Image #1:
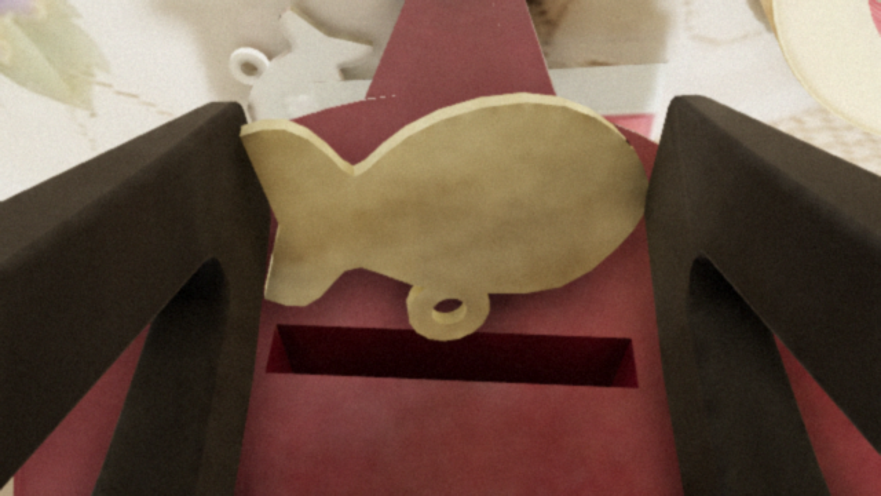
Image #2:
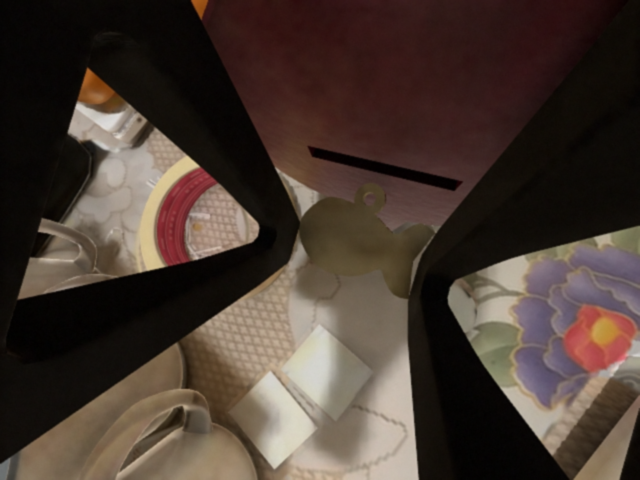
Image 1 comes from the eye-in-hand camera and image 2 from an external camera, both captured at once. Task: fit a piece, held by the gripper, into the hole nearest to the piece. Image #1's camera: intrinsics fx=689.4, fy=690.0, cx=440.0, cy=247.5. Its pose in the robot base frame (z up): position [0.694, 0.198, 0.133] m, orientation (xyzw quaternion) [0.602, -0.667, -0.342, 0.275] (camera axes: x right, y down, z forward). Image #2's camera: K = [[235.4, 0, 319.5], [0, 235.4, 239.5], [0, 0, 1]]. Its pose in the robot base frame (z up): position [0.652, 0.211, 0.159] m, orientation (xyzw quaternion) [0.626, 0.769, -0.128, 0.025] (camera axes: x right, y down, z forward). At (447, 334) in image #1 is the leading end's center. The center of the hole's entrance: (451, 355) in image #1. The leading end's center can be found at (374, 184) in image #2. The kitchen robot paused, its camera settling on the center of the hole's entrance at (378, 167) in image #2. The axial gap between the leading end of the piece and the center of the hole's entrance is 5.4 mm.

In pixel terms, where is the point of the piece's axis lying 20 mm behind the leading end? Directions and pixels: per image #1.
(451, 193)

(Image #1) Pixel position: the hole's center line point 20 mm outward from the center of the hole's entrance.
(454, 258)

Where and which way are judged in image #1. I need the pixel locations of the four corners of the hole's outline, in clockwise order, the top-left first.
(276, 323), (631, 338), (638, 388), (265, 372)

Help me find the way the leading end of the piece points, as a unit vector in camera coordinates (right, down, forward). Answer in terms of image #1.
[-0.01, 0.78, 0.62]

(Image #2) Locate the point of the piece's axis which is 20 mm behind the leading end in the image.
(354, 247)

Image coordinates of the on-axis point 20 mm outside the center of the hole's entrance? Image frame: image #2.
(357, 229)

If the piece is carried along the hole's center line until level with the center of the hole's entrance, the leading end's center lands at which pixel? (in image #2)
(380, 167)

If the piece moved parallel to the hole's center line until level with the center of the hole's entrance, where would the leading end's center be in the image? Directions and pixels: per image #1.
(446, 357)

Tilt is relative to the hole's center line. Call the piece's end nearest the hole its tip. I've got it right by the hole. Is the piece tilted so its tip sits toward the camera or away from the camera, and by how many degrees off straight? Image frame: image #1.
Tip toward the camera, 14°

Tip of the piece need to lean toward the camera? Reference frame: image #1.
No

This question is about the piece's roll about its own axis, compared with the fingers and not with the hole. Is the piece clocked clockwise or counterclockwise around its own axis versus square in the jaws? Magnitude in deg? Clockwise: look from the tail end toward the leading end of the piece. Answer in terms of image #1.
10° counterclockwise

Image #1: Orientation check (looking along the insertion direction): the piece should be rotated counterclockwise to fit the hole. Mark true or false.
False

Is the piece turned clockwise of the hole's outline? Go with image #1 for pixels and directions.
No.
